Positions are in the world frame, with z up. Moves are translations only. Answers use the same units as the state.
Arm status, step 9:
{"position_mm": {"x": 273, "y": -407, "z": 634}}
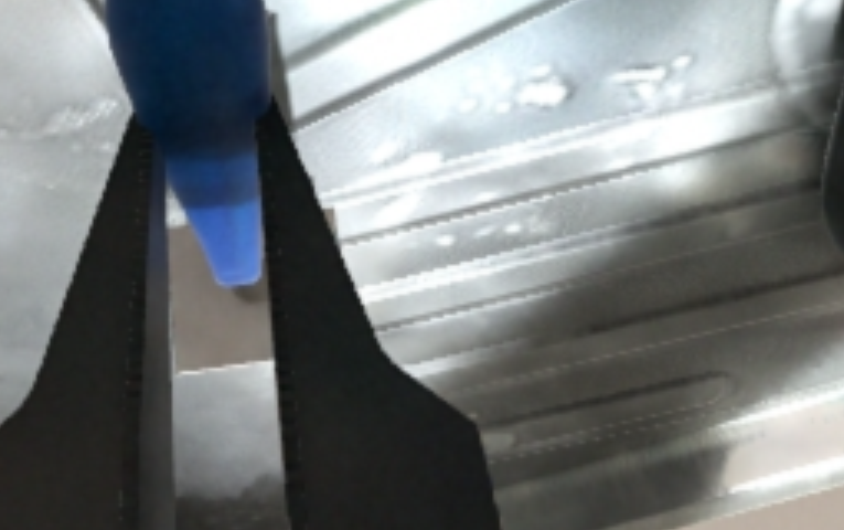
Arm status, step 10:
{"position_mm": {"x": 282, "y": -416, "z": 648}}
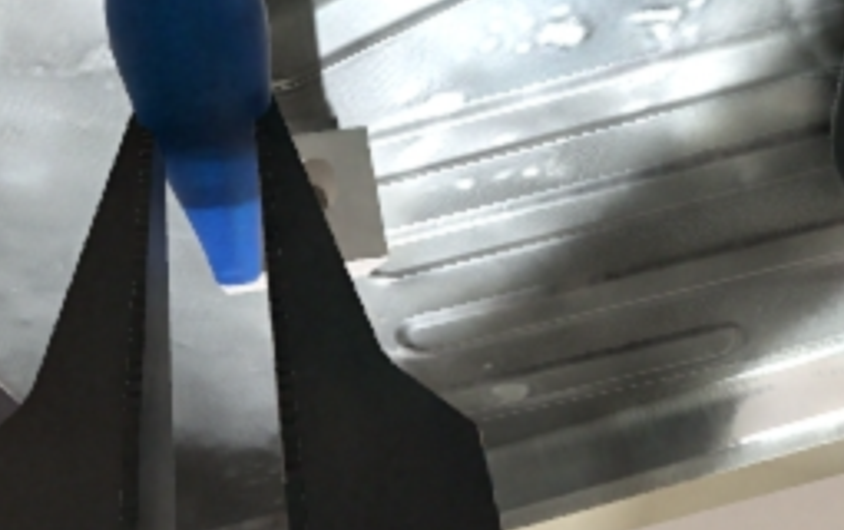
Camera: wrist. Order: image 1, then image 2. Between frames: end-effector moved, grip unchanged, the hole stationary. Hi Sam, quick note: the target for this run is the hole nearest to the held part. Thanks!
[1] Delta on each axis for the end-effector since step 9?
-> {"x": 9, "y": -9, "z": 14}
